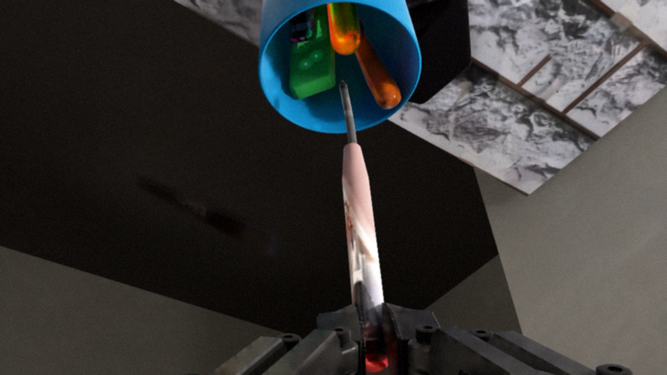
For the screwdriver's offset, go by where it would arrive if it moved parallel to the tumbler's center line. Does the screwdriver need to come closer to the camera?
Yes.
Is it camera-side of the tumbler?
No.
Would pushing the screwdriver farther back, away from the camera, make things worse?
Yes
